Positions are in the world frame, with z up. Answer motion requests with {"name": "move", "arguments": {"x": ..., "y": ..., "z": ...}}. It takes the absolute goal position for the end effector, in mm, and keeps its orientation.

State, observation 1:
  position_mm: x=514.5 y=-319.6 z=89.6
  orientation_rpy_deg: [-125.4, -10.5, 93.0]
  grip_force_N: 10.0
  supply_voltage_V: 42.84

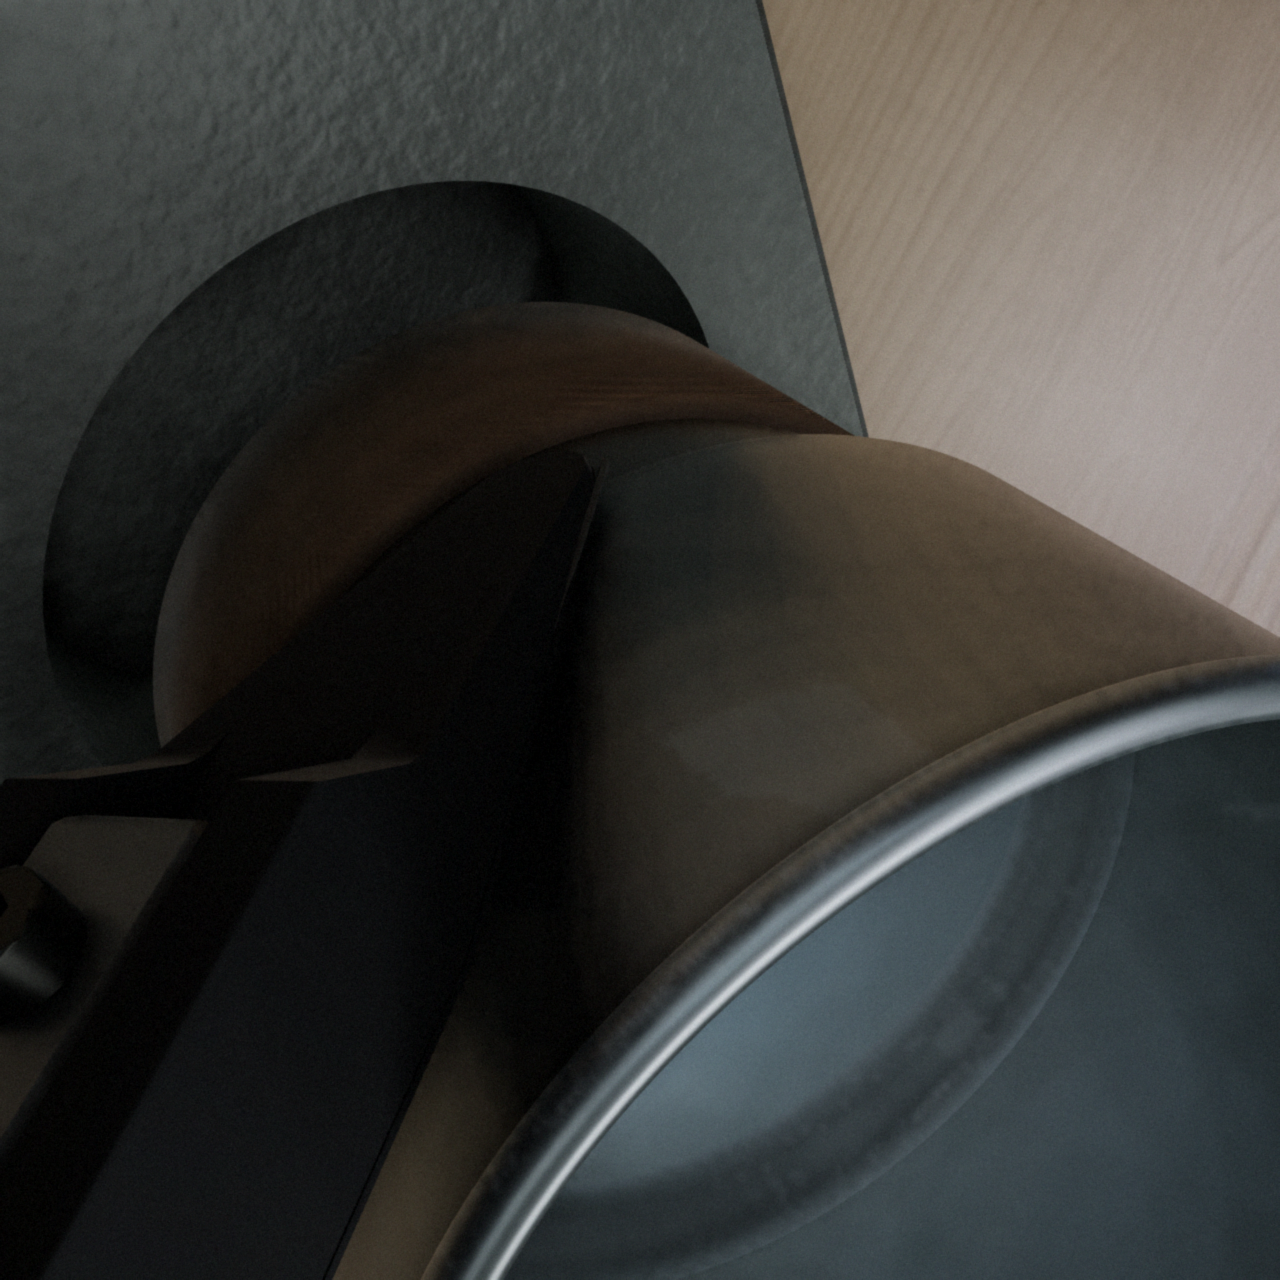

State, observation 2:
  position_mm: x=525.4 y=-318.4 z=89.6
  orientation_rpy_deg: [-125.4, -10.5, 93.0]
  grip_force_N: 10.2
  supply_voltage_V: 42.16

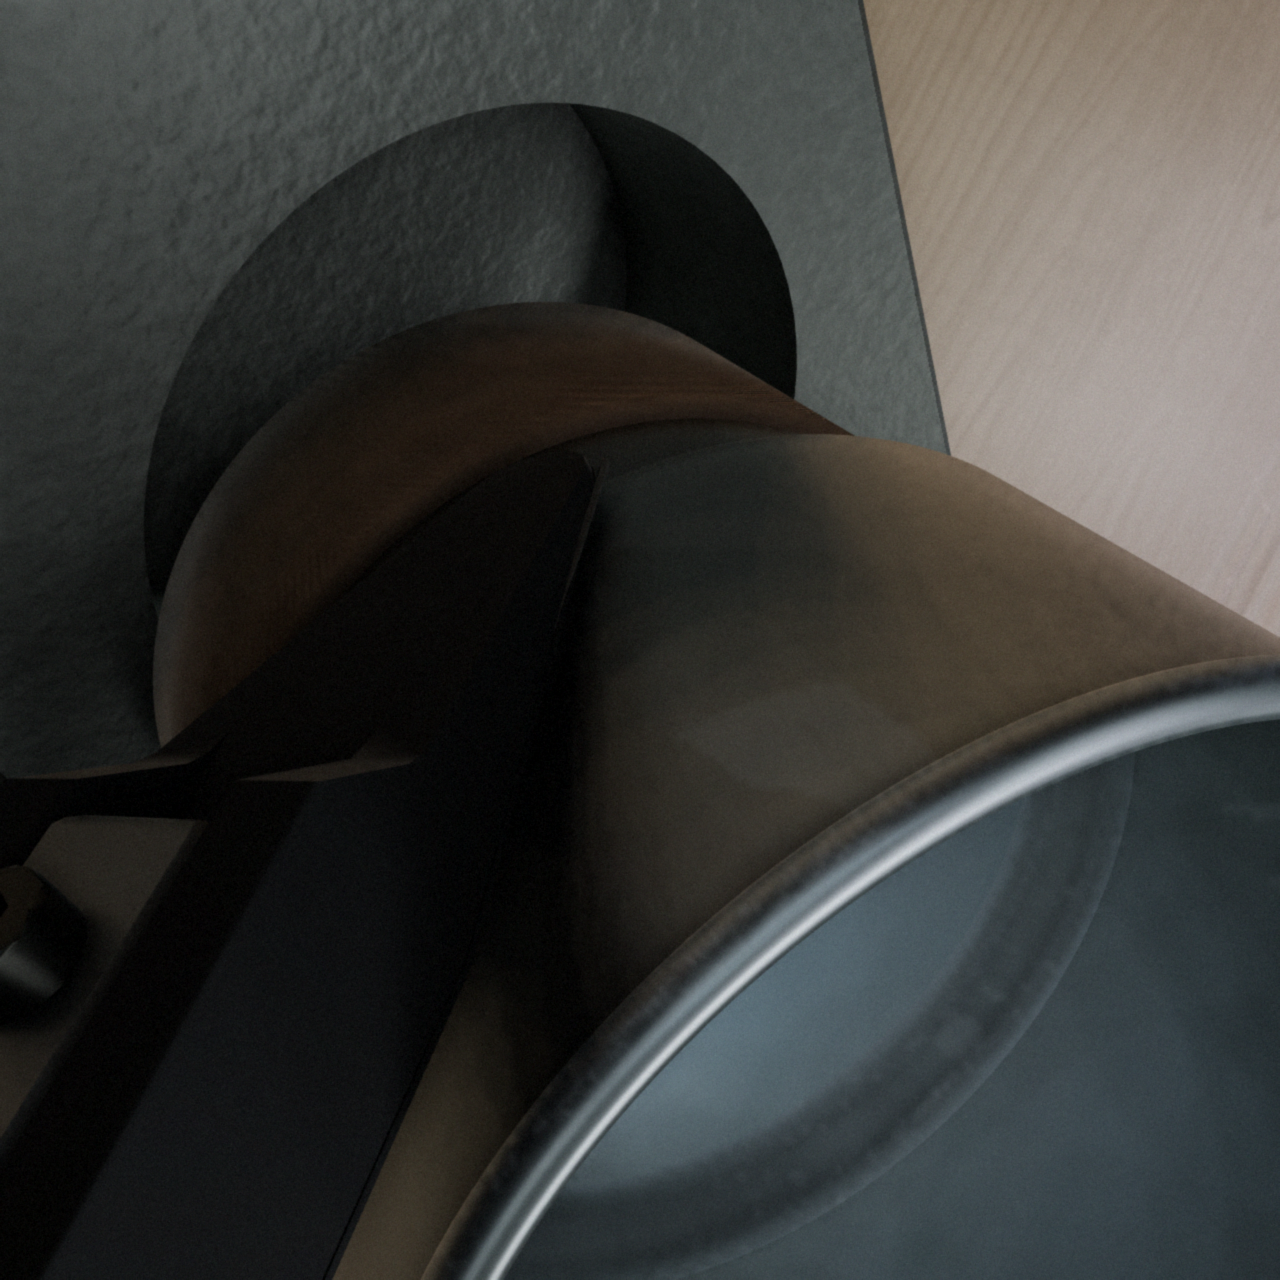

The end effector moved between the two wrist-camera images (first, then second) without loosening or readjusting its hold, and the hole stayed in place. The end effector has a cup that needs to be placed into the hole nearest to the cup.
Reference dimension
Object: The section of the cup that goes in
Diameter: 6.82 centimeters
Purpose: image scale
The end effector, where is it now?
x=525.4 y=-318.4 z=89.6
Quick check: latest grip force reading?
10.2 N
